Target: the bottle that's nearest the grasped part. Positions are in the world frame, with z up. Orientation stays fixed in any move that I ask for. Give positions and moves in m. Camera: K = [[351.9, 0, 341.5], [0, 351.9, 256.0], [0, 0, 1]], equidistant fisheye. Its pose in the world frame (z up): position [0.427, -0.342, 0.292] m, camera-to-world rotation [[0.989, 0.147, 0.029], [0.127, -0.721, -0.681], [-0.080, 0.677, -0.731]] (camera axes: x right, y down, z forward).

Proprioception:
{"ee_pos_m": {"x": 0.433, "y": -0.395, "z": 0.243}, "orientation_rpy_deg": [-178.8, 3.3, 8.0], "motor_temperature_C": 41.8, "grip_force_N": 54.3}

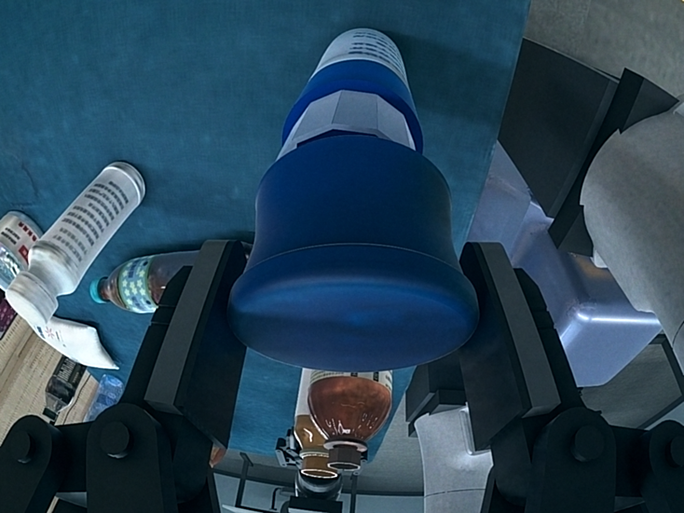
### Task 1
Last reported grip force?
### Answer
54.3 N
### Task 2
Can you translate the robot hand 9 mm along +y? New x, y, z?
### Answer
{"x": 0.433, "y": -0.386, "z": 0.243}
